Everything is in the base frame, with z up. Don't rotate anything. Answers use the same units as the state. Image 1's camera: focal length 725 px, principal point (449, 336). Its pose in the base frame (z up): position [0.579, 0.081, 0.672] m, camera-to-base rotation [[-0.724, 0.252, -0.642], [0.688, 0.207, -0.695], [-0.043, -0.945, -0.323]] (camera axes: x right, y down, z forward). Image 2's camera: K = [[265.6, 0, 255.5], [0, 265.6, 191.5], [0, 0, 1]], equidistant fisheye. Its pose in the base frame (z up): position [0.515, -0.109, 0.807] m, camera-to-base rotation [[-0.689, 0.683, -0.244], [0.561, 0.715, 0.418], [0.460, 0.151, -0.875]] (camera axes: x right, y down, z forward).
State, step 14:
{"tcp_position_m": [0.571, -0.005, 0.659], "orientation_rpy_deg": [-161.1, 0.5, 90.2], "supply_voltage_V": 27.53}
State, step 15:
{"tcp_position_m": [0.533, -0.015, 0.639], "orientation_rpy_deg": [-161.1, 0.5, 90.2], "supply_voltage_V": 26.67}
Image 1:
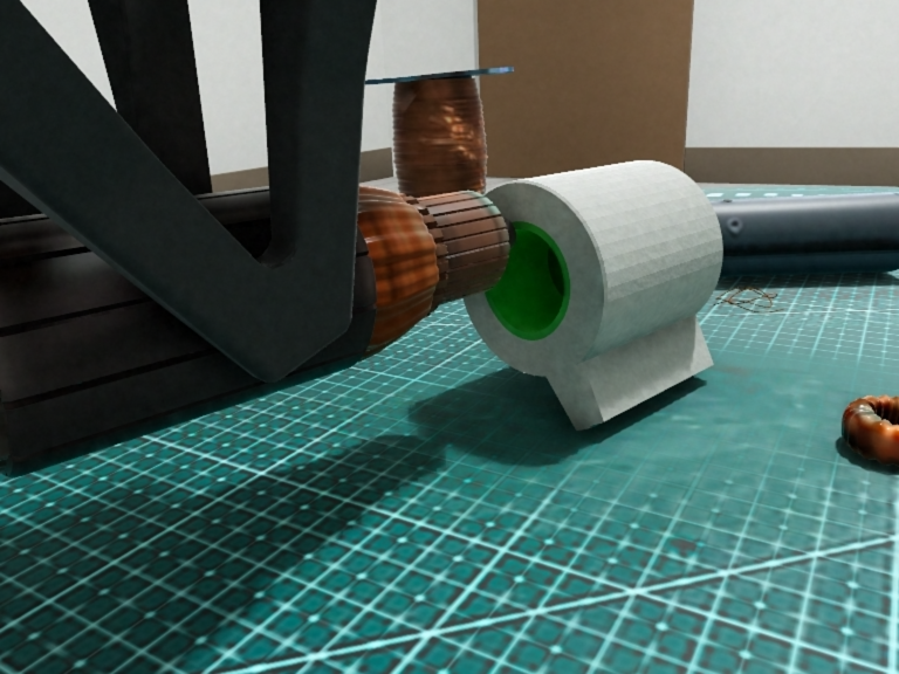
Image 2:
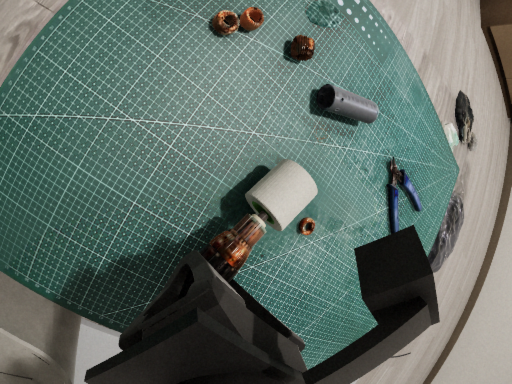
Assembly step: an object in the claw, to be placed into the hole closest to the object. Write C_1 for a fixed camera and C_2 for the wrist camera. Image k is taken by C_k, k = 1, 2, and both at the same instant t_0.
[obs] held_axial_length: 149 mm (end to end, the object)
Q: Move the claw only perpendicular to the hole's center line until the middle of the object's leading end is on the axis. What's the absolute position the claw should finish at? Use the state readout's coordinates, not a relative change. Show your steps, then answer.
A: Now at [0.533, -0.015, 0.639]
Move by [0.000, 0.003, -0.009]
x: 0.533 + 0.000 = 0.533
y: -0.015 + 0.003 = -0.012
z: 0.639 - 0.009 = 0.630
So: [0.533, -0.012, 0.630]
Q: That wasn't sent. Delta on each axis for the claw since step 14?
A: [-0.038, -0.010, -0.020]
